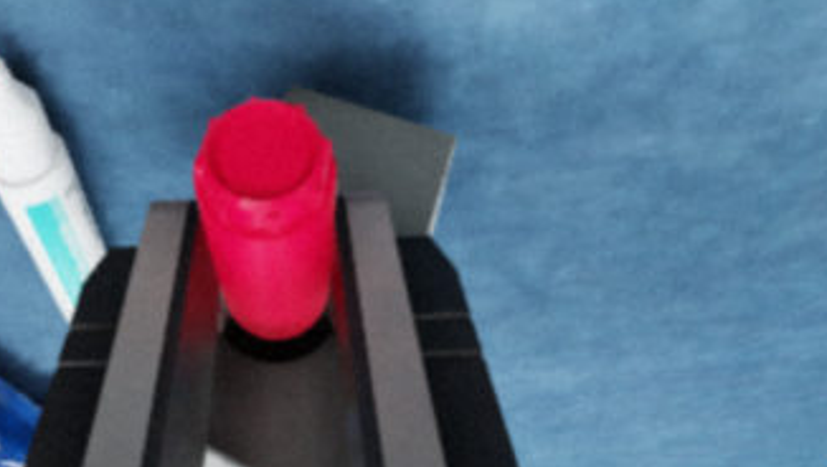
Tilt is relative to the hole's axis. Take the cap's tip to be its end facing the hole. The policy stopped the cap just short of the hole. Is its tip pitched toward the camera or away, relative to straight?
Its tip is pitched away from the camera.
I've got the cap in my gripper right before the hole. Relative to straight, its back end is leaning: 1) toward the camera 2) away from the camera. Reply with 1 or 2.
1
